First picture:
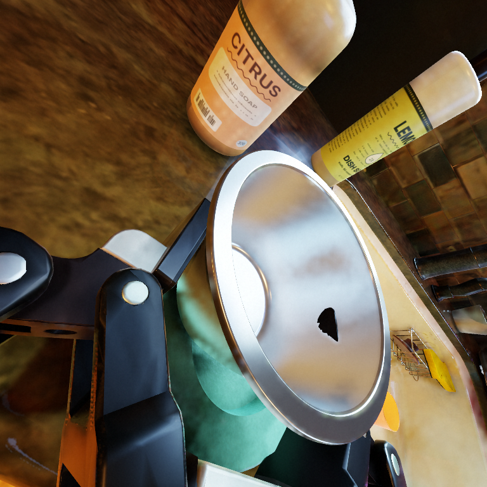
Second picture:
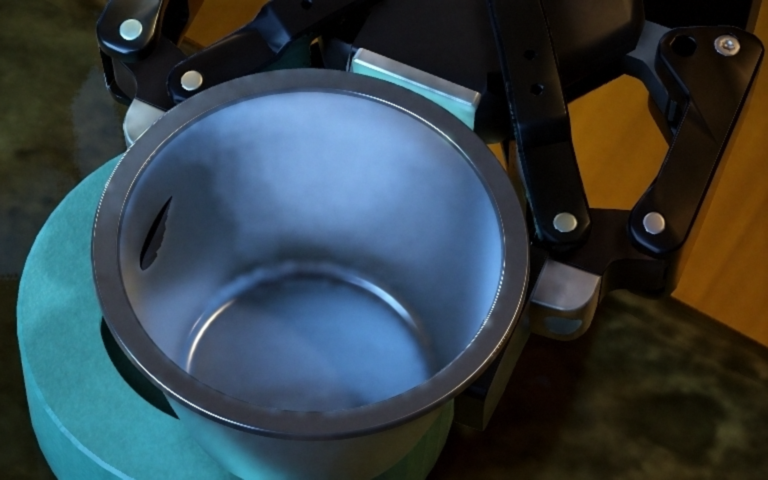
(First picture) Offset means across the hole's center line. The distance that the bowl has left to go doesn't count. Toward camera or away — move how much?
10.8 mm away from the camera.
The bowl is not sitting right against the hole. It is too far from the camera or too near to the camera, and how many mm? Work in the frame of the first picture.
Too near to the camera, by 10.8 mm.
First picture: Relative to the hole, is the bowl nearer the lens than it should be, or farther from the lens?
Nearer
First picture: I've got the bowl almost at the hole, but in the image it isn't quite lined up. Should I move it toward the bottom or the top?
bottom
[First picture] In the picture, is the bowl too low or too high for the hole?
It's too high in the picture.
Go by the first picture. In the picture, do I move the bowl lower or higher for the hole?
Move it lower in the picture.
